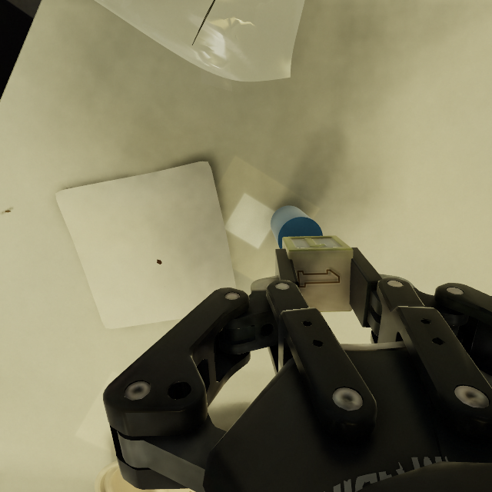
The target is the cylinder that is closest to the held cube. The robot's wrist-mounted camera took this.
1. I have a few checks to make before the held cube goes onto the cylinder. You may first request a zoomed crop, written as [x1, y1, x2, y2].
[230, 160, 350, 280]
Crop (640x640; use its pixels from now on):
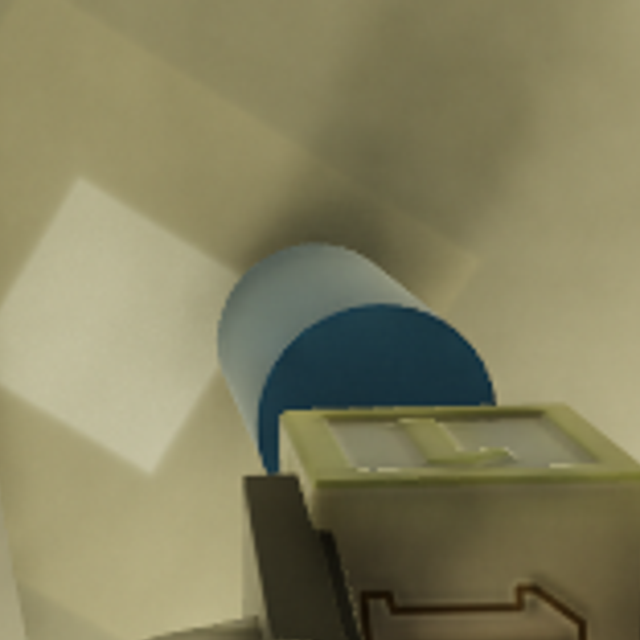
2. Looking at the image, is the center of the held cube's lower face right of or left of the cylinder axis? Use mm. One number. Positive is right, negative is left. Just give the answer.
-0.5
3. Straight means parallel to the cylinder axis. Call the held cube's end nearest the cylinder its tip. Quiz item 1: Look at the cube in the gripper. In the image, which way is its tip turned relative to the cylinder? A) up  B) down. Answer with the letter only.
B
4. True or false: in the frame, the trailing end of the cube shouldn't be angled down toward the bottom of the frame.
False
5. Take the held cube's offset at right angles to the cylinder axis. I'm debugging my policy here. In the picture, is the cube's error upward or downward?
Downward
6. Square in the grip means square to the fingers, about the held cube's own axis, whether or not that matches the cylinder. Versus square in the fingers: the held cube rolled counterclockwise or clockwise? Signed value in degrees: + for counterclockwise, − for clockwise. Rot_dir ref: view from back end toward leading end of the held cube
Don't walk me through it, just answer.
1
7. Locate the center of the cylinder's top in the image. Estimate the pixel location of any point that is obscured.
(377, 424)
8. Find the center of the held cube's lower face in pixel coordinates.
(425, 551)
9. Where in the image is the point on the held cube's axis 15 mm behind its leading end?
(454, 593)
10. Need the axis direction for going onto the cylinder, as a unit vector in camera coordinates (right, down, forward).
[-0.01, -0.24, 0.97]
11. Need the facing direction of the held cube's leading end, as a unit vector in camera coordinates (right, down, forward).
[0.01, -0.21, 0.98]
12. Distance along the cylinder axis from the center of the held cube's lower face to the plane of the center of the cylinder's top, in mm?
33.6 mm
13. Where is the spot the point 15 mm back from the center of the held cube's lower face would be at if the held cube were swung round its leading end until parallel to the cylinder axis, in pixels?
(456, 597)
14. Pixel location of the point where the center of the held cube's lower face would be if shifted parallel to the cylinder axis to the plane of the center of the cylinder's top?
(371, 470)
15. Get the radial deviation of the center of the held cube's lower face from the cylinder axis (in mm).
5.7
